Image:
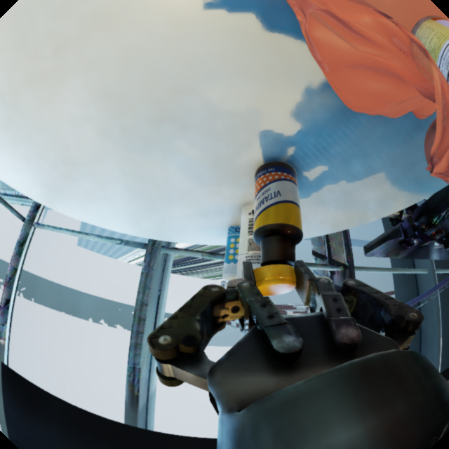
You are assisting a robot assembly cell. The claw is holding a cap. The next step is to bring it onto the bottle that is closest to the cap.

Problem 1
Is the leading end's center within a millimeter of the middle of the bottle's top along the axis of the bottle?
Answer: No

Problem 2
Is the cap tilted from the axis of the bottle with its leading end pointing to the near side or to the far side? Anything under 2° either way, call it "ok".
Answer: Far side

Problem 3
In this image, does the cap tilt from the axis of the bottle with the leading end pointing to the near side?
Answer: No
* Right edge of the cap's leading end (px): (294, 270)
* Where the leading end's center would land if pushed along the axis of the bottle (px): (271, 262)
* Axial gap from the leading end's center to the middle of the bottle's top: 9.6 mm

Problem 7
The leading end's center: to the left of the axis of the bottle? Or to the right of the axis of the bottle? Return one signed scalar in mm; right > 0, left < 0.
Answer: -5.7

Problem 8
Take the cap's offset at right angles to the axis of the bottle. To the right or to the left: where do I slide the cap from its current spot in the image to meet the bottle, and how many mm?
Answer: To the right, 5.7 mm

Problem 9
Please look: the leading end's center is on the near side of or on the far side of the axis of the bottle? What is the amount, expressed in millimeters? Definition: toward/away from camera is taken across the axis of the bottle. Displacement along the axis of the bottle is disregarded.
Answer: Hard to tell from this view: probably between 17.0 mm to the near side and 3.0 mm to the near side. A closer look or another angle would help.
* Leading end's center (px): (271, 273)
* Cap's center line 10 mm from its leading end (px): (272, 284)
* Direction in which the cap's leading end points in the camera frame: [-0.01, -0.84, 0.54]
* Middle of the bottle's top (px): (278, 265)
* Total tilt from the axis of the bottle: 9°
